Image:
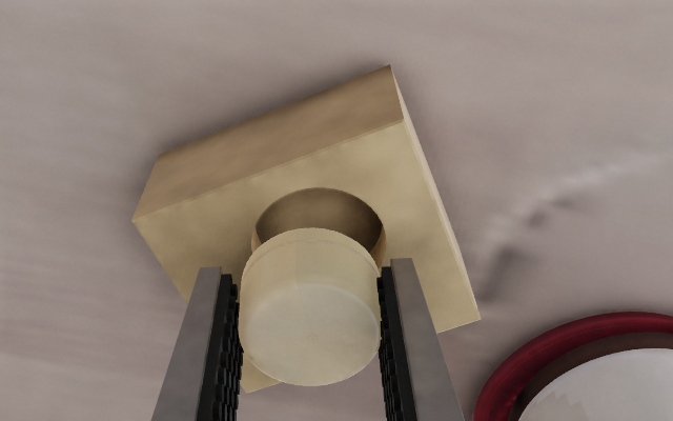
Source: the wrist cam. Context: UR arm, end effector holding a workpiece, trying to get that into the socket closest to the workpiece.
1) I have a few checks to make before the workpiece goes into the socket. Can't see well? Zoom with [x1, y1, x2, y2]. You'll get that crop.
[210, 100, 470, 360]
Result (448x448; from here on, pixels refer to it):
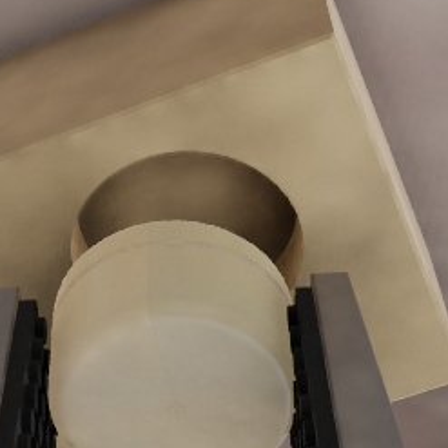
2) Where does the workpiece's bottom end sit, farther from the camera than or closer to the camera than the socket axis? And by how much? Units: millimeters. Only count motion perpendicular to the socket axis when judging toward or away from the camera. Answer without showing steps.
farther, 2.5 mm
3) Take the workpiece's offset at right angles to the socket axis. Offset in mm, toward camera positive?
-2.5 mm
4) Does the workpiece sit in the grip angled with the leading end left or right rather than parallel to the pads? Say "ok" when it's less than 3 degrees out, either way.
ok
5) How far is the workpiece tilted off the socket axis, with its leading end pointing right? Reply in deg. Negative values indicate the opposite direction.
0
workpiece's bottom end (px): (174, 317)
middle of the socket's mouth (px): (187, 252)
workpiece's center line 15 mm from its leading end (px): (173, 397)
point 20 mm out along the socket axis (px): (188, 347)
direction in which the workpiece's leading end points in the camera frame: [-0.03, -0.52, 0.85]
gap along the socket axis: 11.0 mm
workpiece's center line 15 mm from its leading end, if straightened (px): (173, 396)
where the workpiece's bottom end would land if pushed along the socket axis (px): (174, 267)
